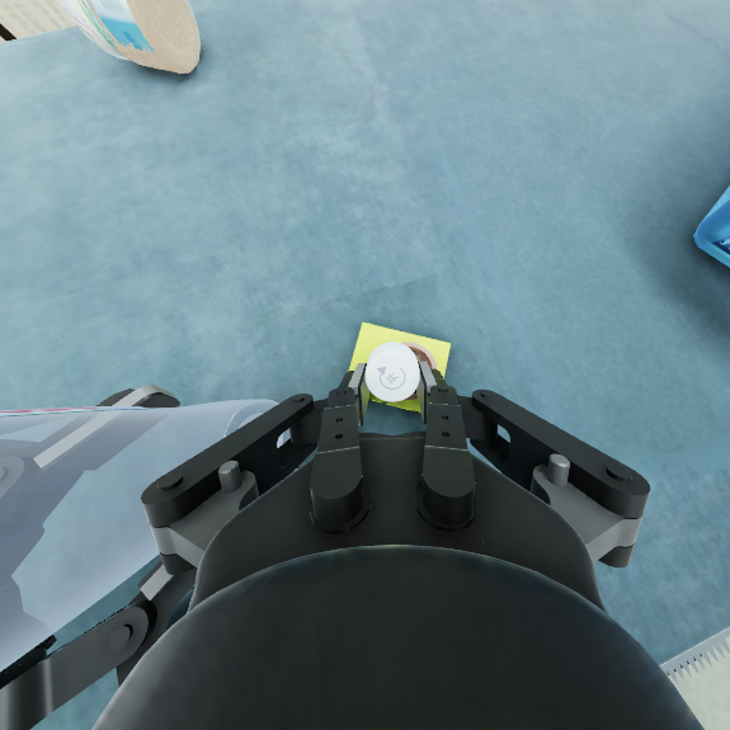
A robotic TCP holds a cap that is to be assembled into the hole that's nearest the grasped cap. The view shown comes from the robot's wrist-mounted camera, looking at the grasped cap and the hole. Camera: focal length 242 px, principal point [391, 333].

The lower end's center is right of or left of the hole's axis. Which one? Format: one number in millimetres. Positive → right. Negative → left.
-10.8

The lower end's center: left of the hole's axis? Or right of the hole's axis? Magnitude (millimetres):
Left, 10.8 mm

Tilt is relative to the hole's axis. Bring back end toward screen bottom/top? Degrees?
Toward screen top, 26.1°

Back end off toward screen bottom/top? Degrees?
Toward screen bottom, 26.1°
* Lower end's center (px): [392, 365]
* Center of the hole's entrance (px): [408, 370]
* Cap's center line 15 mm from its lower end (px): [392, 375]
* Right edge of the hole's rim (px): [432, 370]
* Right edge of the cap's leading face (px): [417, 365]
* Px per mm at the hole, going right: 1.5
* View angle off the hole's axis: 6.0 degrees
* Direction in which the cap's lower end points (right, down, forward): [0.01, -0.22, 0.97]

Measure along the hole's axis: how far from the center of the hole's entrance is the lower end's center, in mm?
Can't tell exactly when looking along the axis: probably 3 to 21 mm. A look from the side would settle it.
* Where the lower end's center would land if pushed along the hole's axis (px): [392, 367]
